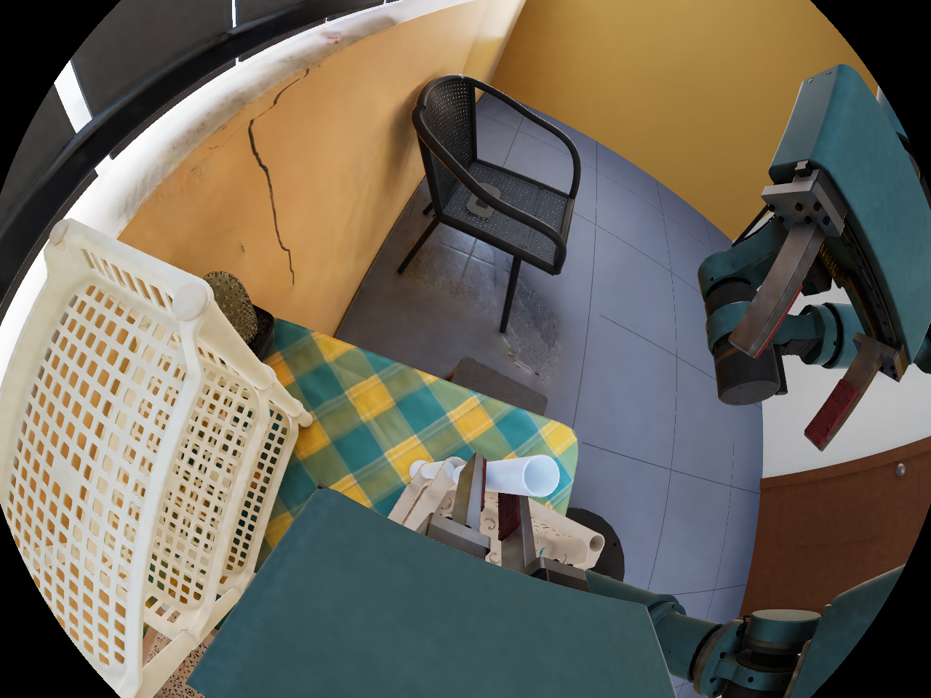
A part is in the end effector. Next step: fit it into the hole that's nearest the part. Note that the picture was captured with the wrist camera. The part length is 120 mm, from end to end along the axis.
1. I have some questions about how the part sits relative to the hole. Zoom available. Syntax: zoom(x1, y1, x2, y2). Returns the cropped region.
zoom(400, 430, 500, 530)
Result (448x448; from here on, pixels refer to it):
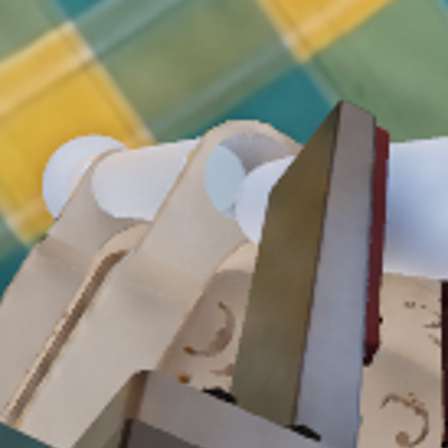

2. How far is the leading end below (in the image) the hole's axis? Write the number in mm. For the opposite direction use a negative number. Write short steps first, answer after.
Leading end at (279, 206), hole at (250, 177)
Gap along the axis ≈ 13.6 mm
Pushed straight in, it lands at (258, 205)
Its miss has a component of 28.1 px toward the bottom of the picture
Scale that way ≈ 5.61 px/mm
Offset = 28.1 / 5.61 = 5.0 mm
Final answer: 5.0

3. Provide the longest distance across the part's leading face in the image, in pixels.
90

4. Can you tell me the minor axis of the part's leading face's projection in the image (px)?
88

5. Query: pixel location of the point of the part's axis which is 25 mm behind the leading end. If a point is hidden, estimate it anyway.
(325, 207)

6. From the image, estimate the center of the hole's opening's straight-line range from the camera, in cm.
26.9 cm

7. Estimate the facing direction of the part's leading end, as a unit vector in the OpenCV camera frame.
[-0.28, 0.34, 0.90]
